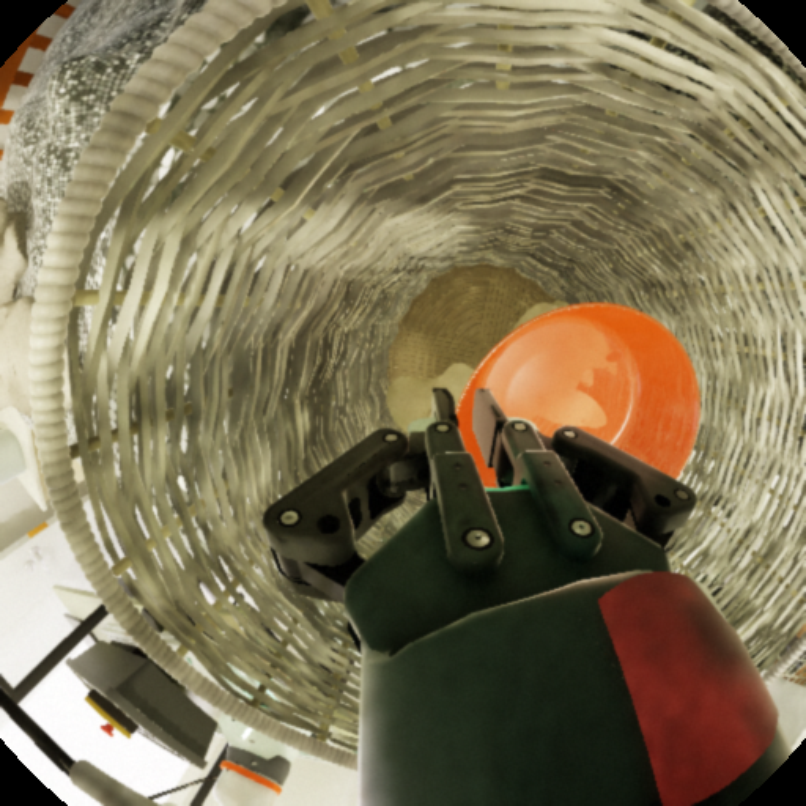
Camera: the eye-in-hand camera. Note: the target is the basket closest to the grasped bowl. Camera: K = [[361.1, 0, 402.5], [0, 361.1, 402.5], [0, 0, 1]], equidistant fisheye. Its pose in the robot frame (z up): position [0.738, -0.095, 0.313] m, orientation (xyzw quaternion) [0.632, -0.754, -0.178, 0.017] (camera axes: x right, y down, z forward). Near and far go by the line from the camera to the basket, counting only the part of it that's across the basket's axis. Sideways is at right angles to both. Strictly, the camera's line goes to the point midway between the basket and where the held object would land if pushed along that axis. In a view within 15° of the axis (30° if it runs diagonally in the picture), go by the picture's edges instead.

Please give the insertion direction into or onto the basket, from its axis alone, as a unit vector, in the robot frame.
[0.00, 0.00, -1.00]

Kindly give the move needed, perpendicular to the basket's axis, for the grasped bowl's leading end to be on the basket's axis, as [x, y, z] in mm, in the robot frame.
[-9.8, 19.4, 0.0]

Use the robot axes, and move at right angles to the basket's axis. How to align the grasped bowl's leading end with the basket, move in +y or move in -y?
+y

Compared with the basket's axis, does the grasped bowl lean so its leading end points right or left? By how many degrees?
0°

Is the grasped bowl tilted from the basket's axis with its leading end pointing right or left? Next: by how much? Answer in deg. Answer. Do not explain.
0°

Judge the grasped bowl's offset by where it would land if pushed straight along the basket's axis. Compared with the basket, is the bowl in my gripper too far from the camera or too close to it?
It's too close to the camera.

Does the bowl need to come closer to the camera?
No.

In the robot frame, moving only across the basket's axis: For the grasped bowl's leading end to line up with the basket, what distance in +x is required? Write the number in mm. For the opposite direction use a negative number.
-9.8

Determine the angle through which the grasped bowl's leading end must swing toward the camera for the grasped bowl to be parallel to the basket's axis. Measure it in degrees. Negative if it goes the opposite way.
-7

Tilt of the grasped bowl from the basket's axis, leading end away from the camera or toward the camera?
toward

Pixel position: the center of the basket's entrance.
[525, 419]

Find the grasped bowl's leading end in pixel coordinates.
[559, 402]

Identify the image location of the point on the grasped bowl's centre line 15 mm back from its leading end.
[567, 414]

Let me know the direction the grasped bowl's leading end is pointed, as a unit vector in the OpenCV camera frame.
[0.13, -0.38, 0.92]

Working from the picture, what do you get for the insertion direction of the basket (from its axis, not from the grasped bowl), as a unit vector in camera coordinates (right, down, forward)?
[0.20, -0.29, 0.94]

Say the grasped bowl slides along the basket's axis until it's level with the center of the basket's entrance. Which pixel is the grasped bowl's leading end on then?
[556, 398]
